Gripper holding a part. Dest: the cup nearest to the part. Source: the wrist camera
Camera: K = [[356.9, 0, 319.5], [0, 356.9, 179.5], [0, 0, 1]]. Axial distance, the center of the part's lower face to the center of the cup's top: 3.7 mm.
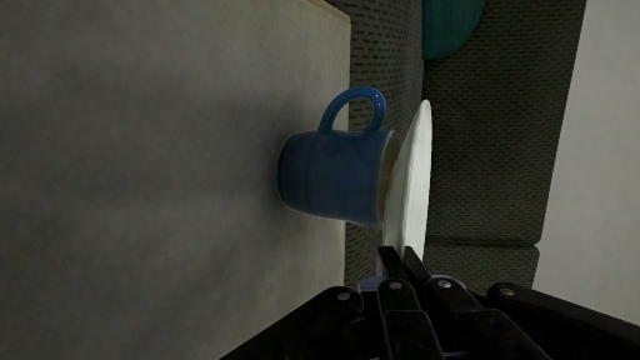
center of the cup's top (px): (390, 180)
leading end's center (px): (393, 214)
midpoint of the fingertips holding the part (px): (393, 265)
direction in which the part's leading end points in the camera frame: [-0.93, -0.08, 0.35]
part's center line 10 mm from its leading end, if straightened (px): (409, 217)
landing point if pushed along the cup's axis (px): (387, 214)
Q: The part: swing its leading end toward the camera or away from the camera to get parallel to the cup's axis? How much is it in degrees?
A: away, 1 degree
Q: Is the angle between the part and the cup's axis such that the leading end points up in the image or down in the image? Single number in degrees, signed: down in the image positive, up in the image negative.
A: 1
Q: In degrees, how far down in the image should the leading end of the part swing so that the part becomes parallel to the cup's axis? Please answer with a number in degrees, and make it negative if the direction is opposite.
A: -1
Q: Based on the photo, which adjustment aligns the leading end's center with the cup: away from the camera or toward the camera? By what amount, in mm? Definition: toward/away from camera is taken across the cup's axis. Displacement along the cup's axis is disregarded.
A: Hard to tell from this view: probably between 17.0 mm toward and 0.0 mm. A closer look or another angle would help.
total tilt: 1 degree
